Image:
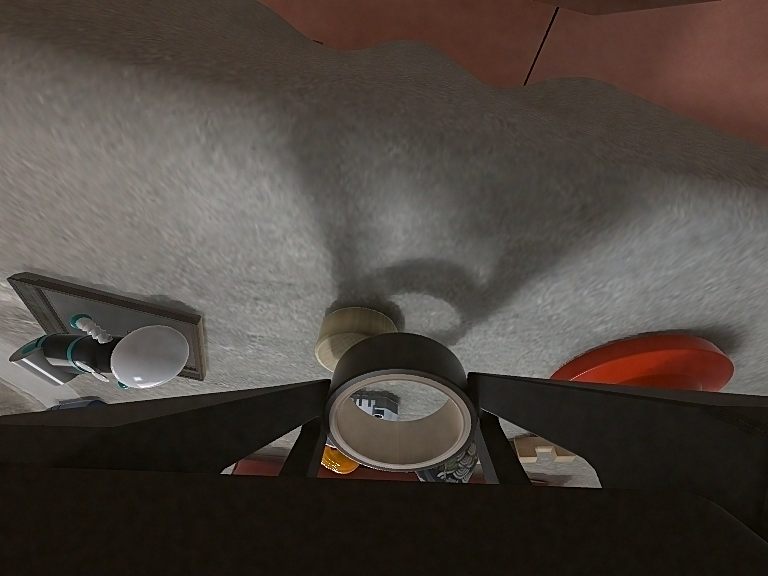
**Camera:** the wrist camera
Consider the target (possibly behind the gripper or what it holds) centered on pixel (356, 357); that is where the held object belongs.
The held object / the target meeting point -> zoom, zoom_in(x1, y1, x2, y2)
zoom_in(220, 200, 520, 500)
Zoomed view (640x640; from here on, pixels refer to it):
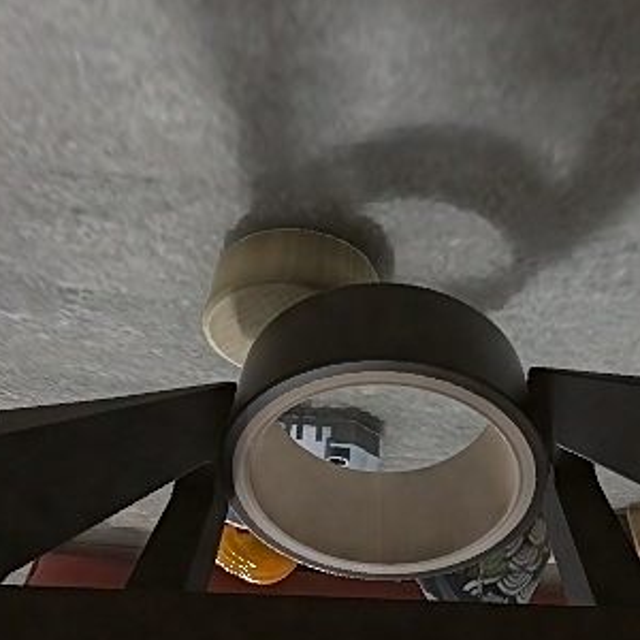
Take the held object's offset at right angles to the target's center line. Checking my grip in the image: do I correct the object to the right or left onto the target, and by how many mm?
Left, 16.7 mm
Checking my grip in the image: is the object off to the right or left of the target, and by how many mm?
Right, 16.7 mm
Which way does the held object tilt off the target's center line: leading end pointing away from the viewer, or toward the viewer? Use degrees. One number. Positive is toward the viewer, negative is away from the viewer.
-15
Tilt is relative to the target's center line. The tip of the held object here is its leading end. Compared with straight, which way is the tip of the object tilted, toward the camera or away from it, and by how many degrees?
Away from the camera, 15°
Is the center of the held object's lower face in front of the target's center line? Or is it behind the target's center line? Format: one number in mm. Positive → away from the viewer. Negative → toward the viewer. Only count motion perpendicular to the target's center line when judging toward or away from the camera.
3.5
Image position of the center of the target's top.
[290, 336]
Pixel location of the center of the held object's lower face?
[381, 395]
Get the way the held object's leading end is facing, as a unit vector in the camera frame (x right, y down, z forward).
[0.05, -0.45, 0.89]
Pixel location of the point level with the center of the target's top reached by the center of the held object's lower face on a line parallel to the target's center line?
[381, 352]
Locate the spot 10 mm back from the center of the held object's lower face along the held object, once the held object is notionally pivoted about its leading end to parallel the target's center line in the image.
[381, 454]
